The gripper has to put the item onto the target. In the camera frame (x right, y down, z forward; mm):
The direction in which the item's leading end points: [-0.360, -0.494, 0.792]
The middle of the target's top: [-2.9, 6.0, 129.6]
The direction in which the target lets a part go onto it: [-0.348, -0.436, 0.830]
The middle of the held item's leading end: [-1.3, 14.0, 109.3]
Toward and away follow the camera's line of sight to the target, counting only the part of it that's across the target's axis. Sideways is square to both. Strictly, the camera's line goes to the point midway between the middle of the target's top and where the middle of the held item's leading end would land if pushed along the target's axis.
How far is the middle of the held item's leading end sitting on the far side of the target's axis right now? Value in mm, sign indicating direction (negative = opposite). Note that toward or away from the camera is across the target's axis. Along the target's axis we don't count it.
-4.9
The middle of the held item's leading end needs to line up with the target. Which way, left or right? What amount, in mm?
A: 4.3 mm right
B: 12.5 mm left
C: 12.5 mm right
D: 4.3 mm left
A
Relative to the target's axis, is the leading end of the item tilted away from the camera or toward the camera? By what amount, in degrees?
toward, 4°
